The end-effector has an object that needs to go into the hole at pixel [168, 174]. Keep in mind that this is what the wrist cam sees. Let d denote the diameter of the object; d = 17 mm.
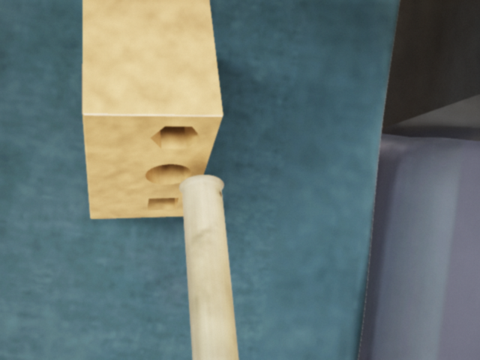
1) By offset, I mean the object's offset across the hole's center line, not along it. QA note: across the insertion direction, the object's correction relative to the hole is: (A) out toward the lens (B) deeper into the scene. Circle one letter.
B
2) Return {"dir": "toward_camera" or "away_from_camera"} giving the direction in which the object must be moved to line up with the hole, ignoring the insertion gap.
{"dir": "away_from_camera"}
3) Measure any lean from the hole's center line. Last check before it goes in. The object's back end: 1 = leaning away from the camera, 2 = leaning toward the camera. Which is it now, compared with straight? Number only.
2
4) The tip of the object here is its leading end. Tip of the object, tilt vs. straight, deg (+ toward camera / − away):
-6°
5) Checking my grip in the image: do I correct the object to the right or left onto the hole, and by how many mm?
Left, 12.2 mm
